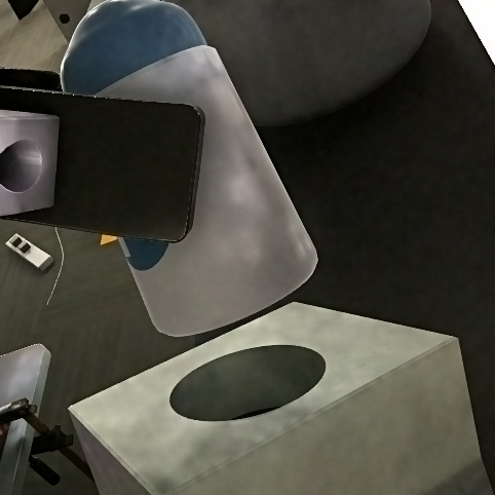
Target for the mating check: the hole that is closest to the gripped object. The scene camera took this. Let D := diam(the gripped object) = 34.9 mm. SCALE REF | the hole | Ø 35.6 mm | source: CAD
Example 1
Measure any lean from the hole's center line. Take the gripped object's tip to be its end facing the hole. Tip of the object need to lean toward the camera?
No
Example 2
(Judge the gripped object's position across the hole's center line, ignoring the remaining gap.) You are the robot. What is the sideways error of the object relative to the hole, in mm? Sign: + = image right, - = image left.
+3 mm
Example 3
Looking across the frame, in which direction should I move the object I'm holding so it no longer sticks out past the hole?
To the left.
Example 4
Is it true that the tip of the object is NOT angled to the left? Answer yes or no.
yes
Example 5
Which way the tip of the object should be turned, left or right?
It should be turned to the left.
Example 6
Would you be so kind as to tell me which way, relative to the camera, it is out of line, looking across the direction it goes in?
Toward the camera
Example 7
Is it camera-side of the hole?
Yes.
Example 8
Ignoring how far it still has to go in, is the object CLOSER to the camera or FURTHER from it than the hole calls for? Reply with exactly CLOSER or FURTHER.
CLOSER
